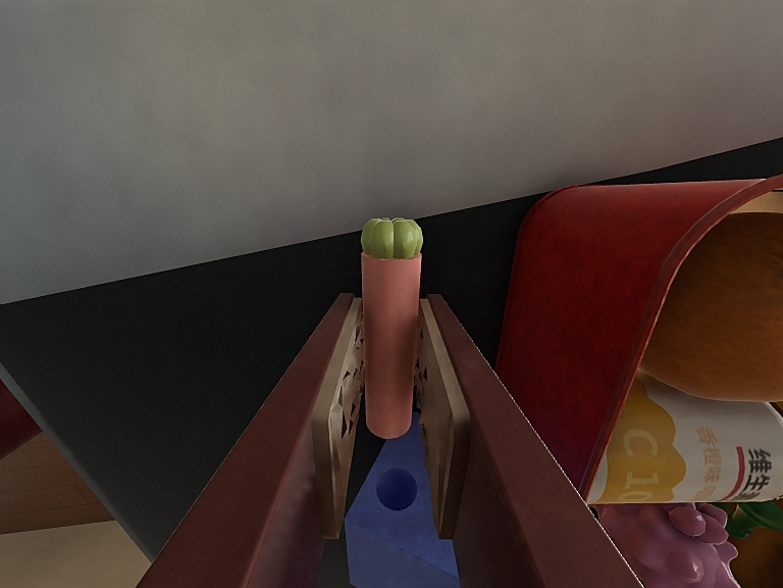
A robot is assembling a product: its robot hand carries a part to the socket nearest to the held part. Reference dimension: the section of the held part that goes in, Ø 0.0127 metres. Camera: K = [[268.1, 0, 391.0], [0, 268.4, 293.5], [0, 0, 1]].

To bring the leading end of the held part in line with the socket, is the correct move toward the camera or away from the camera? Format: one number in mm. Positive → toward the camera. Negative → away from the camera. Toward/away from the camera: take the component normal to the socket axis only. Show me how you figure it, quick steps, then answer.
Leading end at [388, 423], socket at [396, 487]
Gap along the axis ≈ 33.6 mm
Pushed straight in, it lands at [388, 503]
Its miss has a component of 16.0 px toward the camera
Scale that way ≈ 3.17 px/mm
Offset = 16.0 / 3.17 = 5.0 mm
So: -5.0
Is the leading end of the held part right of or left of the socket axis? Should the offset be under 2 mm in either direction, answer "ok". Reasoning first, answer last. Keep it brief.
Leading end at [388, 423], socket at [396, 487]
Gap along the axis ≈ 33.6 mm
Pushed straight in, it lands at [388, 503]
Its miss has a component of 7.9 px left
Scale that way ≈ 3.01 px/mm
Offset = 7.9 / 3.01 = 2.6 mm
So: left
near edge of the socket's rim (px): [396, 510]
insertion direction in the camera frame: [0.00, 0.94, 0.35]
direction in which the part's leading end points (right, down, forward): [-0.02, 0.94, 0.34]
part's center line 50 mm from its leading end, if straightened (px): [388, 244]
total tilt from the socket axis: 1 degree
